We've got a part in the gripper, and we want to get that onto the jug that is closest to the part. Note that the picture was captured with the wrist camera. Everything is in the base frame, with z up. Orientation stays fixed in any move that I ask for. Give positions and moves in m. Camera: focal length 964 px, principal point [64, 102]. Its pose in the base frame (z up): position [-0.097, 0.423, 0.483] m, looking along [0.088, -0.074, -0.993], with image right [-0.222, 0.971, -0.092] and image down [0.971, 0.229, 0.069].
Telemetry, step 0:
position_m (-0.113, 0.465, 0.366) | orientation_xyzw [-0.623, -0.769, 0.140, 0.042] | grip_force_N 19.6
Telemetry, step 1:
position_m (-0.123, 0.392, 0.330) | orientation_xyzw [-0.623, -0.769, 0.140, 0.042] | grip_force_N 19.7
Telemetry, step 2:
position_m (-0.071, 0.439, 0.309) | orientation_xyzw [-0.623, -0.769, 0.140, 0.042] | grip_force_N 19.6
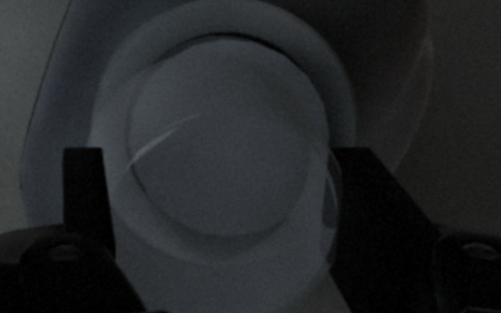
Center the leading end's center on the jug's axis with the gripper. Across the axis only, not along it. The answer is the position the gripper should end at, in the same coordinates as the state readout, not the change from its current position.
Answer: (-0.077, 0.444, 0.309)

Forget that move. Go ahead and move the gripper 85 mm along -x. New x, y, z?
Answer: (-0.156, 0.439, 0.309)

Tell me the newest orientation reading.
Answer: [-0.623, -0.769, 0.140, 0.042]
